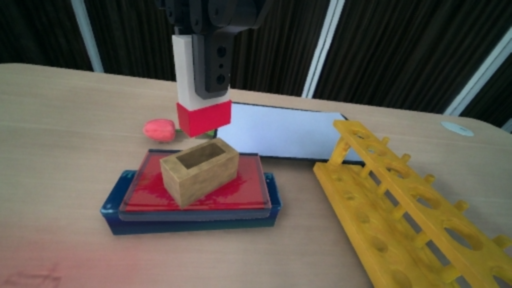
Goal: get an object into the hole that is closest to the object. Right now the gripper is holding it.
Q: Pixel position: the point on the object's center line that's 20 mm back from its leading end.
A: (205, 103)
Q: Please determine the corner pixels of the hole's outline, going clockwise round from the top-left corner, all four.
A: (175, 157), (214, 142), (226, 152), (187, 169)
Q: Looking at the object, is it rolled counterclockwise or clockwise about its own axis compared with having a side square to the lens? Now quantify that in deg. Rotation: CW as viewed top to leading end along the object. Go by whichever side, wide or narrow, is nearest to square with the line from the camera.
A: Counterclockwise, 33°
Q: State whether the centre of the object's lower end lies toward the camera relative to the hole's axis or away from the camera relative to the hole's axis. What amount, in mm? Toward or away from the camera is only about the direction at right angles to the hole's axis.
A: Away, 2 mm
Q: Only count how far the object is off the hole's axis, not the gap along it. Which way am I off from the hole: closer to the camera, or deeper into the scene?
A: Deeper into the scene.
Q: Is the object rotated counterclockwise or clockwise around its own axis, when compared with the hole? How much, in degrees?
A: 0°
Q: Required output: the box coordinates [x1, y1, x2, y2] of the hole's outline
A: [175, 142, 226, 169]
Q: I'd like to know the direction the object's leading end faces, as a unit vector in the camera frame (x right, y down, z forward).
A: [-0.12, 0.80, 0.59]
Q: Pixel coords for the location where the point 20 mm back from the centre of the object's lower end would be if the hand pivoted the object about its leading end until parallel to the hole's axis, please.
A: (206, 102)
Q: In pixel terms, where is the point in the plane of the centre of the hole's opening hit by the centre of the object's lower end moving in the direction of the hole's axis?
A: (206, 153)
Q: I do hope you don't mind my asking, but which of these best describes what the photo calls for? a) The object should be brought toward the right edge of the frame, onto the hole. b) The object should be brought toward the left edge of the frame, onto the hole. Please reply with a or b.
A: b
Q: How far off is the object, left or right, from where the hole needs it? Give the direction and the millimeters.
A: 4 mm right
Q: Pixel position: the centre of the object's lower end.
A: (206, 125)
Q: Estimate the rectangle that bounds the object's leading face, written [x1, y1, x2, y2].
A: [179, 115, 231, 138]
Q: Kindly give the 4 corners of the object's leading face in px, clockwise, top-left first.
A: (179, 128), (218, 115), (231, 123), (190, 138)
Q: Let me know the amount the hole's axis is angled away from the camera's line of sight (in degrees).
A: 51°
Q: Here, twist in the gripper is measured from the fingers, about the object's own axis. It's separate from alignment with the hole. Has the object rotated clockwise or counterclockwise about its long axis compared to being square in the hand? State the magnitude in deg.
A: Counterclockwise, 4°
